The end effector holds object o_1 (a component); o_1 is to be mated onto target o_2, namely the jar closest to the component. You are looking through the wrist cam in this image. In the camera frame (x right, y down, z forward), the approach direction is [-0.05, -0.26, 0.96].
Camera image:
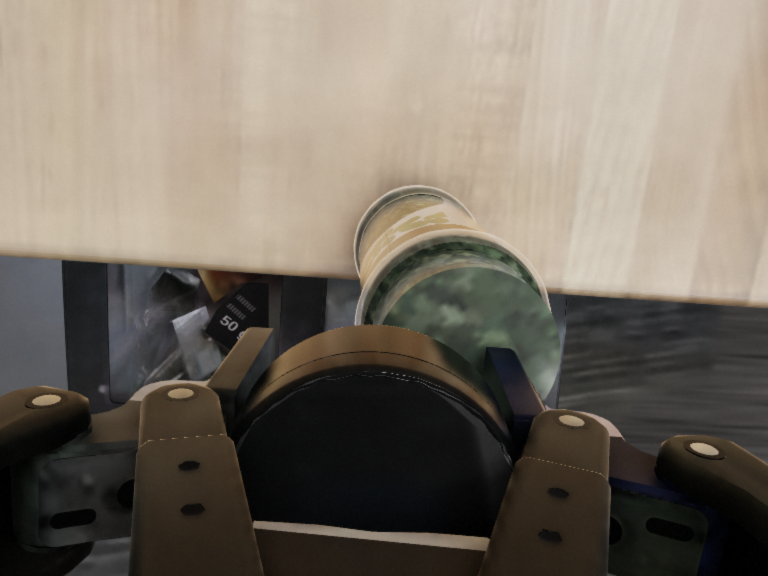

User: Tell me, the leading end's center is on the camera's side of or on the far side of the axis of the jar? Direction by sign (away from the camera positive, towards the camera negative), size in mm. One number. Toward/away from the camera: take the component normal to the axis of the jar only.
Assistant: 2
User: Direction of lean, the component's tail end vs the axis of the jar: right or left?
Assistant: left
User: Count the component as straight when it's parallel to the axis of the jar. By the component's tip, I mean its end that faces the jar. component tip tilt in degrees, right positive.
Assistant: 3.1
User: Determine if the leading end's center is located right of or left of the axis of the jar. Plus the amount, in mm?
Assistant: 23 mm left
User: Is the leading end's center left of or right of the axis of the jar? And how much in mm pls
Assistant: 23 mm left
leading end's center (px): (371, 452)
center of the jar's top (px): (467, 357)
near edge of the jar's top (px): (447, 269)
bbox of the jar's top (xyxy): [374, 266, 560, 442]
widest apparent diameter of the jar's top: 188 px
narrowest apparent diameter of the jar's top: 173 px
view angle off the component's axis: 29.1 deg
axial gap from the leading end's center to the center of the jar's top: 26 mm
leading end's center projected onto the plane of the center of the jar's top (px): (368, 392)
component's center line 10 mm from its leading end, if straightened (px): (373, 481)
